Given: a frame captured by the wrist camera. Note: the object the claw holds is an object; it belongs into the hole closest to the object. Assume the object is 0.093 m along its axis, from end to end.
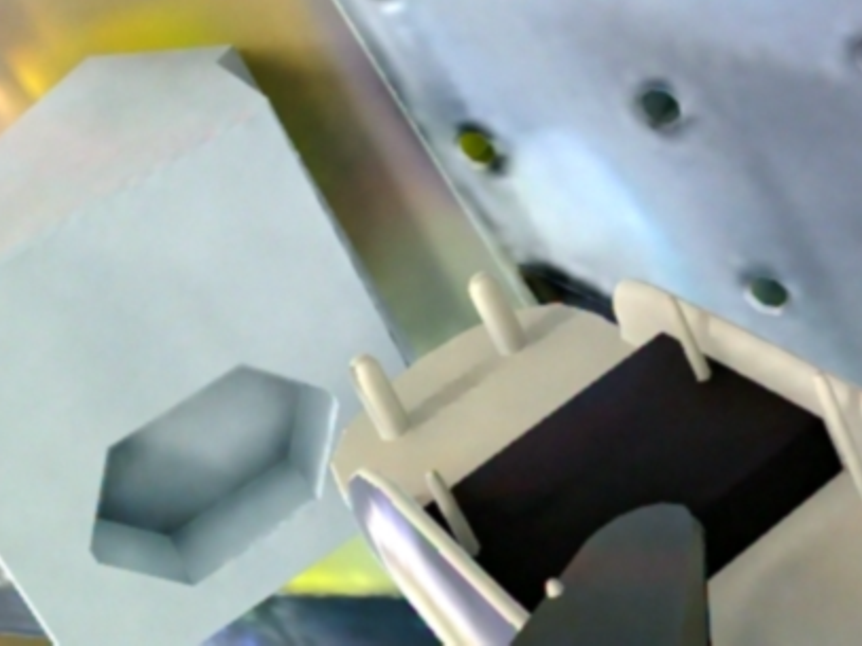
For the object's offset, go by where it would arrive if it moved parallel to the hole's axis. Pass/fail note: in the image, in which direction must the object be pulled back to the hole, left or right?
Left
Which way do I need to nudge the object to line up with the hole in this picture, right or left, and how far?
Left, 16 mm
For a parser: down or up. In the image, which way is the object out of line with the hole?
up
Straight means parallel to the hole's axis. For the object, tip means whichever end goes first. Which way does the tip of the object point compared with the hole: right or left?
Left
